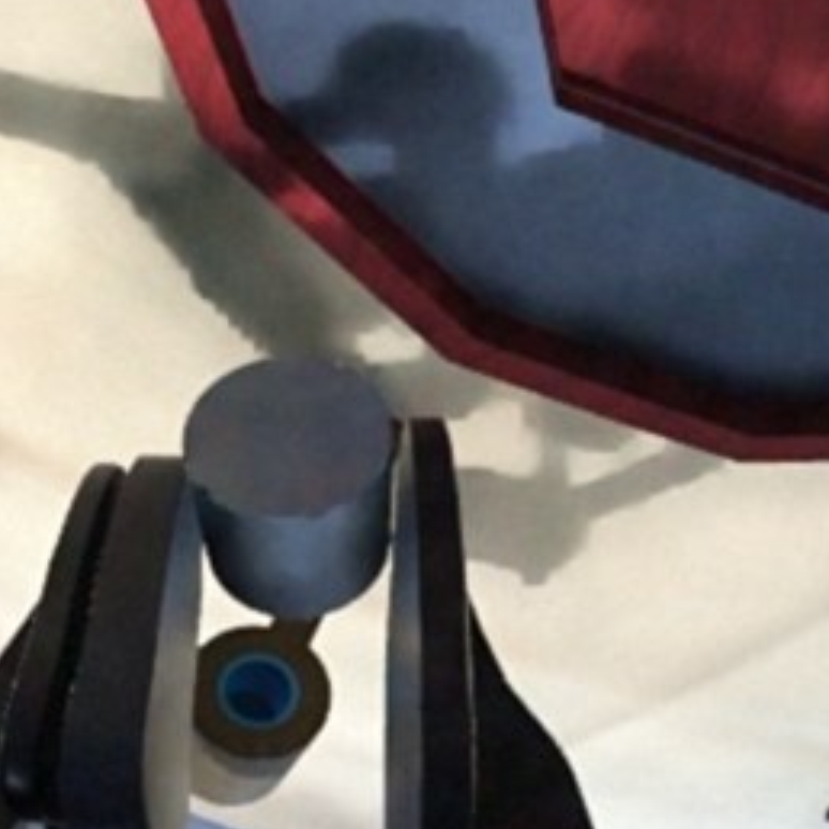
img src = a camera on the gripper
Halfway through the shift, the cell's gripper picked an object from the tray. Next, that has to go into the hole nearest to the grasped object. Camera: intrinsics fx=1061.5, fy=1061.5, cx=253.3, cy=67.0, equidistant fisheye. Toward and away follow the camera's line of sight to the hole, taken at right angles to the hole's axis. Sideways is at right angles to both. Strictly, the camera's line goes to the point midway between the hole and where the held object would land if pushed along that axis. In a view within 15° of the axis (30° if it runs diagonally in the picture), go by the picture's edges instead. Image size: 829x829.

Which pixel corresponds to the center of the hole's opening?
(258, 690)

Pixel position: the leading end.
(305, 612)

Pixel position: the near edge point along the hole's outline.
(243, 718)

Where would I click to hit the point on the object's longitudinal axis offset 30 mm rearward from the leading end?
(291, 476)

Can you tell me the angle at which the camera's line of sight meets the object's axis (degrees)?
27°

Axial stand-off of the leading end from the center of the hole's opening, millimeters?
28.8 mm

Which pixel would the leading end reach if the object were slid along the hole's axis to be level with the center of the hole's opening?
(270, 680)

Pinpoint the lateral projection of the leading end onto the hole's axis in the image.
(291, 624)

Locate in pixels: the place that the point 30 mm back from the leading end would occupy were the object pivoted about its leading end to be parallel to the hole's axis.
(358, 504)

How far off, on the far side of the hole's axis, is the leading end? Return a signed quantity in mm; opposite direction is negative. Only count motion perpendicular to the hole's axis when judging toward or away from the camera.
2.3

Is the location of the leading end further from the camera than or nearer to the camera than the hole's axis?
further

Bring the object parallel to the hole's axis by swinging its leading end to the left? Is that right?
yes

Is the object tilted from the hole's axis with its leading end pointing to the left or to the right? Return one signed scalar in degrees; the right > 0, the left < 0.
14

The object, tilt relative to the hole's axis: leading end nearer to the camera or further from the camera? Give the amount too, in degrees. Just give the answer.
nearer, 1°
